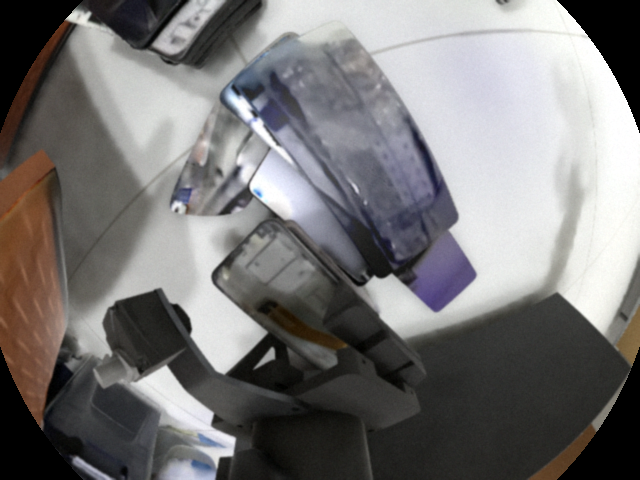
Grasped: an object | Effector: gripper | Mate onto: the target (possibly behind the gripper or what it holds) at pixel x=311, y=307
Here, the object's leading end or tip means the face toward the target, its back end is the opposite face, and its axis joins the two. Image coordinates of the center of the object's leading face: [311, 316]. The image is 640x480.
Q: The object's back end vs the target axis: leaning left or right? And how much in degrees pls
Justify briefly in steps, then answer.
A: Leading end at [311, 316]
10 mm back along its center line: [311, 323]
If it were straight, that would be at [311, 324]
The difference has a component of 0.8 px left
At about 1.27 px/mm, that's 0.8 / 1.27 = 0.6 mm
Its back end leans asin(0.6 / 10) = 3° that way, so its leading end points right
Answer: 3° left
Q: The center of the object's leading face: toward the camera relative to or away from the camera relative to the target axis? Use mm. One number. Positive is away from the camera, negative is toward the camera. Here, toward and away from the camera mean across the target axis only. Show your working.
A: Leading end at [311, 316], target at [311, 307]
Gap along the axis ≈ 15.6 mm
Pushed straight on, it lands at [311, 304]
Its miss has a component of 3.6 px toward the camera
Scale that way ≈ 0.86 px/mm
Offset = 3.6 / 0.86 = 4.2 mm
Answer: -4.2
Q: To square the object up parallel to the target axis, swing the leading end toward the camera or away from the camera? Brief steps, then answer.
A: If it were straight, the object would be seen about 42° from end-on
It's seen about 39° from end-on
Its back end leans 42 - 39 = 3° toward the camera, so its leading end points away from the camera
Answer: Toward
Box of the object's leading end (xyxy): [209, 211, 401, 377]
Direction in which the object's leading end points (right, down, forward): [0.02, -0.34, 0.94]
